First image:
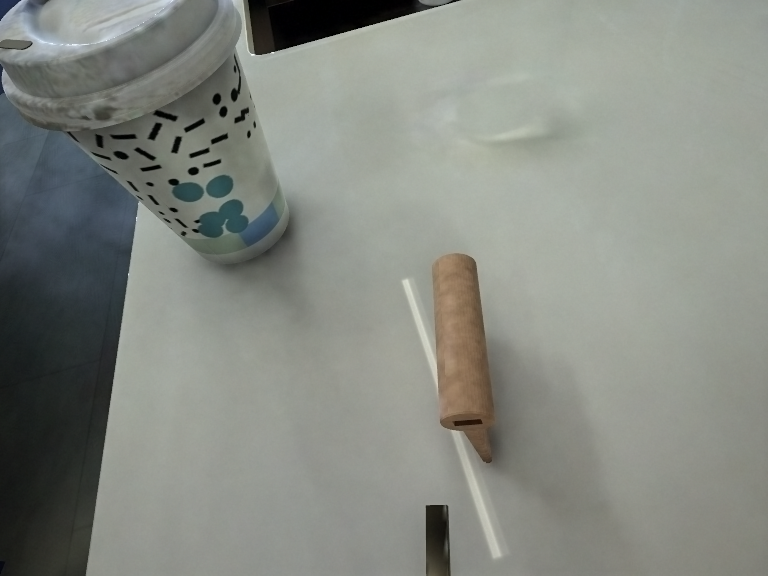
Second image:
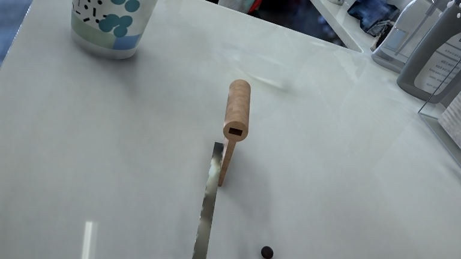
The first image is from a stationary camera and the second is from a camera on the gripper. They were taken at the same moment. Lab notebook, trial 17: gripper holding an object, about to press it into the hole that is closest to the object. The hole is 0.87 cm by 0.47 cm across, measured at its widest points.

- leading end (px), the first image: (436, 505)
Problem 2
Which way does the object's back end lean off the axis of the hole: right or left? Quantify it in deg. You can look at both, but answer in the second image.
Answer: left, 1°
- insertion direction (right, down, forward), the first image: [0.02, -0.82, 0.57]
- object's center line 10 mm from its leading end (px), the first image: (437, 547)
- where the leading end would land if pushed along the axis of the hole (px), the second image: (222, 123)
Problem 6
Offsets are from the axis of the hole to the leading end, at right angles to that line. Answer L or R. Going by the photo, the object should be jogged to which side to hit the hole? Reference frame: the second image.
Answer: R
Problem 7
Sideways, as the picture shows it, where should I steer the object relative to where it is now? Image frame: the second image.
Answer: Further right
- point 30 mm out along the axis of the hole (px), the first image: (477, 533)
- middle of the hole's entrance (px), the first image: (467, 422)
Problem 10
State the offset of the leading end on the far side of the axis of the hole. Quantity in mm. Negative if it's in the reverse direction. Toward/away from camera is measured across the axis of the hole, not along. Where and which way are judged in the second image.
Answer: -5.3
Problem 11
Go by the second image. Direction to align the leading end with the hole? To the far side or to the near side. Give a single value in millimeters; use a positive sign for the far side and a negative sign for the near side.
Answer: 5.3
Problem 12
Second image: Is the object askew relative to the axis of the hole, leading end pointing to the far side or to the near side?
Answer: far side
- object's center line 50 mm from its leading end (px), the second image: (209, 197)
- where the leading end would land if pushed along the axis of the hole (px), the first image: (433, 420)
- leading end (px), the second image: (219, 144)
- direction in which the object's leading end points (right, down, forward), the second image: [0.08, -0.52, 0.85]
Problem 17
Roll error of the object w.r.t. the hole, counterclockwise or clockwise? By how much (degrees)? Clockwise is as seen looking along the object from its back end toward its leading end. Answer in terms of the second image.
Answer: Hard to tell from this view: somewhere between 16° clockwise and 13° counterclockwise. A closer look or another angle would help.
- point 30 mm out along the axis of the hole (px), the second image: (232, 159)
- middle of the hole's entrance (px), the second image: (235, 131)
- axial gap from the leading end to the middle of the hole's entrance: 23.5 mm
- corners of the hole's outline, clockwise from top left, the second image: (230, 127), (242, 130), (241, 136), (228, 133)
